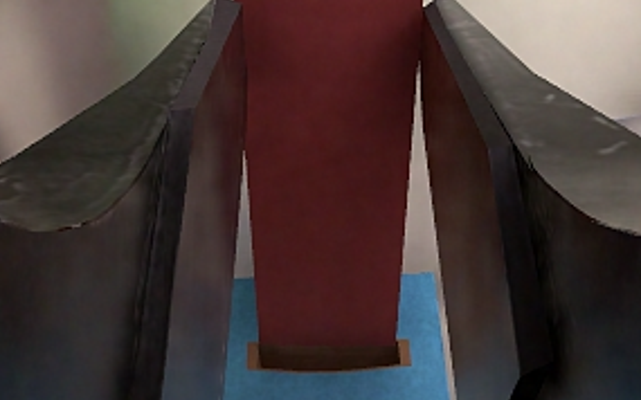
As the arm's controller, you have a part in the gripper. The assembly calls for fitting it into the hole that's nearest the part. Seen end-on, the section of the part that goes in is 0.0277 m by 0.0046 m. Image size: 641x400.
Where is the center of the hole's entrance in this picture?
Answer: (328, 356)
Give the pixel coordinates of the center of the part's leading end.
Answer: (327, 337)
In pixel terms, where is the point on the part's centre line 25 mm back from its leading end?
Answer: (326, 258)
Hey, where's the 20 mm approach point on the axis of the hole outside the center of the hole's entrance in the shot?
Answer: (325, 308)
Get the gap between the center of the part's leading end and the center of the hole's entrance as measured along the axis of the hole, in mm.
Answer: 4.2
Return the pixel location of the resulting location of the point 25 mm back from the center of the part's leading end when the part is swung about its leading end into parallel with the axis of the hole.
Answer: (324, 273)
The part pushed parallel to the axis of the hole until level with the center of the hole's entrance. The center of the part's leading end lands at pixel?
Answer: (327, 346)
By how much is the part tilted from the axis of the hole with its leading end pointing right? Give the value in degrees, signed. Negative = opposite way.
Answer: -1
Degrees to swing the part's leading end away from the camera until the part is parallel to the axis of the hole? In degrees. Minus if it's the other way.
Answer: 7
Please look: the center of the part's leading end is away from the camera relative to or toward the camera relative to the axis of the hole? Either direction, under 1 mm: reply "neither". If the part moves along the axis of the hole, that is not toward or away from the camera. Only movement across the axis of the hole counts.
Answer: Away
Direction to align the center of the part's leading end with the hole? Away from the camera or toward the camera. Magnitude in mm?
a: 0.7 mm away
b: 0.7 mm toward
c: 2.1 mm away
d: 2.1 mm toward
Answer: d
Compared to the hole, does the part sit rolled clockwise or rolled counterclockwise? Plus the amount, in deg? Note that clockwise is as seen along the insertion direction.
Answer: 1° clockwise
